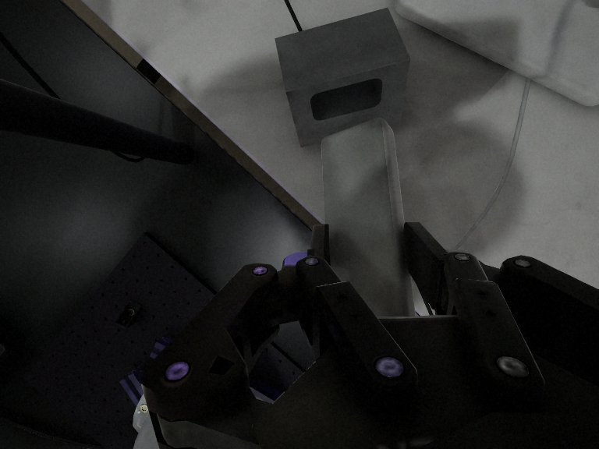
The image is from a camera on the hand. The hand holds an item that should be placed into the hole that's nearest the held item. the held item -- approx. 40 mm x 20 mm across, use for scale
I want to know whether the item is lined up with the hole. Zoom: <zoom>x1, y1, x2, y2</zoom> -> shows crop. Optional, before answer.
<zoom>229, 10, 599, 380</zoom>
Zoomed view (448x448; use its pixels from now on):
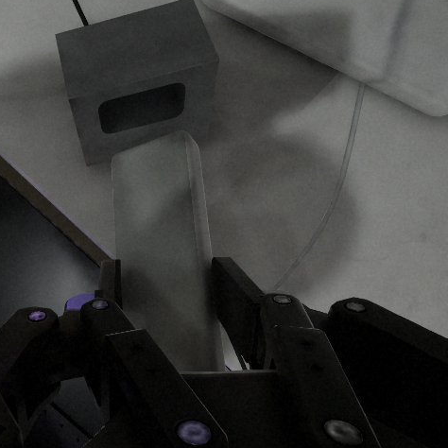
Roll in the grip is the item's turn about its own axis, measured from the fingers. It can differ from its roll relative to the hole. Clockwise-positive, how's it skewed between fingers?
-33°
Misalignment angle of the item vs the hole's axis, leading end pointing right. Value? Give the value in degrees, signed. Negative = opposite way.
10
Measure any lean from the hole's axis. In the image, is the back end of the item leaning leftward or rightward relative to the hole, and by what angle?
Leftward, 10°
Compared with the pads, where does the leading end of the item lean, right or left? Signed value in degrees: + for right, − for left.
0
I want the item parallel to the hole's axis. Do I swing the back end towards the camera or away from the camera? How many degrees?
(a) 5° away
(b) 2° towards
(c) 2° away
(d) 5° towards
d
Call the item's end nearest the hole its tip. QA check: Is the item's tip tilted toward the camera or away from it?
The tip is tilted 5° toward the camera.
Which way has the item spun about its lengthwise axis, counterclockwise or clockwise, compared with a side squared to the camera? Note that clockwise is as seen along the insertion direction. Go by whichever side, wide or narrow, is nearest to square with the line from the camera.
counterclockwise
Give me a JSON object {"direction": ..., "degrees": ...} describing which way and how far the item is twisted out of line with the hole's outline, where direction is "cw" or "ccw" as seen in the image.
{"direction": "ccw", "degrees": 26}
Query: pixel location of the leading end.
x=153, y=148
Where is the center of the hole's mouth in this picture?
x=142, y=109
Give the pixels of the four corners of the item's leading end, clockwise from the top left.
x=110, y=153, x=183, y=125, x=197, y=143, x=127, y=167
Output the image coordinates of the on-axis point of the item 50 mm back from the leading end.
x=161, y=247
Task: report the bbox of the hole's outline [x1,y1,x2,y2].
[96, 80, 186, 135]
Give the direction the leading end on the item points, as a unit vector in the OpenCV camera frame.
[-0.03, -0.96, 0.28]
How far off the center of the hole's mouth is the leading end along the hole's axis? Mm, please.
25 mm
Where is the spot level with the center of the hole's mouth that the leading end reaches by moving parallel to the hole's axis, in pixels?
x=141, y=109
